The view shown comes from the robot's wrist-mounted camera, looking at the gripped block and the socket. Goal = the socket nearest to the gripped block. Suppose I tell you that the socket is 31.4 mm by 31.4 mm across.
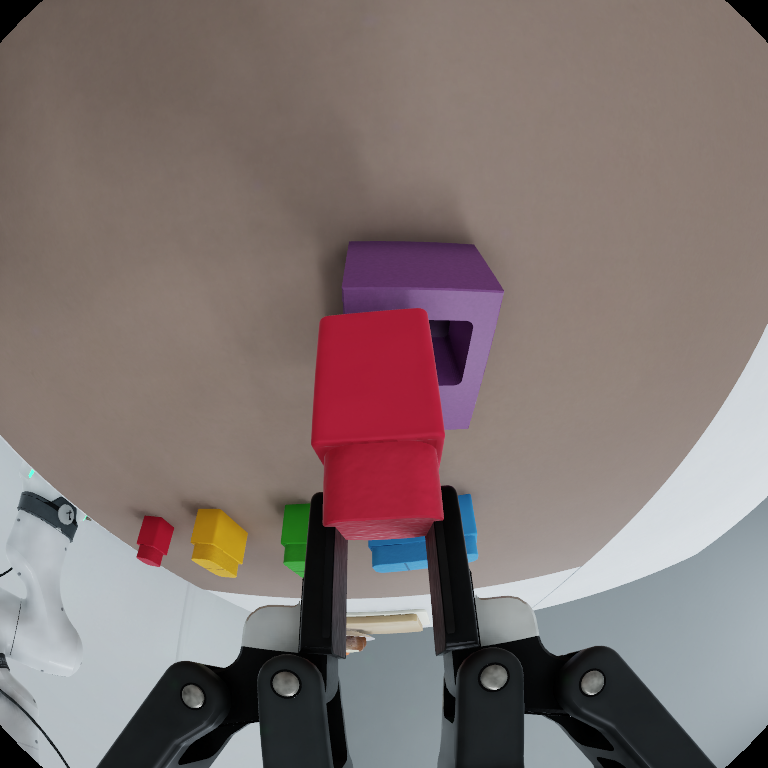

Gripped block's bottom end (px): [377, 346]
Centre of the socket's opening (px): [426, 355]
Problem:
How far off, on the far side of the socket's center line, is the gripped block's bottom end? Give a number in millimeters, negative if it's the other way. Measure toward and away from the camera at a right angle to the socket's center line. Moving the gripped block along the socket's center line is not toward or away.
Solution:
-18.4
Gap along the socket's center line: 15.4 mm
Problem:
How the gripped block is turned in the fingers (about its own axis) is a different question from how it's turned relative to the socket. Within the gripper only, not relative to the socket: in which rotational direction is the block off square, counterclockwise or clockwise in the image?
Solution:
Counterclockwise
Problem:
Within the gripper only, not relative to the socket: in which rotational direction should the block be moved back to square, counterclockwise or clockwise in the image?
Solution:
Clockwise
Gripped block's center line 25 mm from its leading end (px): [380, 418]
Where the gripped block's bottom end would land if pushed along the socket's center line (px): [376, 319]
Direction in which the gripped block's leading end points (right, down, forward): [-0.04, -0.82, 0.57]
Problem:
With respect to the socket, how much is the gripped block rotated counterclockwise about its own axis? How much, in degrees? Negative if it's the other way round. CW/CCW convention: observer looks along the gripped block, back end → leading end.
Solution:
6
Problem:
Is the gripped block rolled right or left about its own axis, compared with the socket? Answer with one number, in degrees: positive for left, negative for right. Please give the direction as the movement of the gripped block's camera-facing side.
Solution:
6
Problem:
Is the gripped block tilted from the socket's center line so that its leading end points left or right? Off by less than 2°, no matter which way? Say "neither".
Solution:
neither
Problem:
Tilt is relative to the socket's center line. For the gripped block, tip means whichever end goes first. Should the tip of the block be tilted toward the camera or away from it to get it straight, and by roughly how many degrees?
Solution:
Away from the camera, 12°
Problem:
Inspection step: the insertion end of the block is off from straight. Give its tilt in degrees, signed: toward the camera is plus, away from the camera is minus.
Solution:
12°
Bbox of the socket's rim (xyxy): [384, 319, 474, 386]
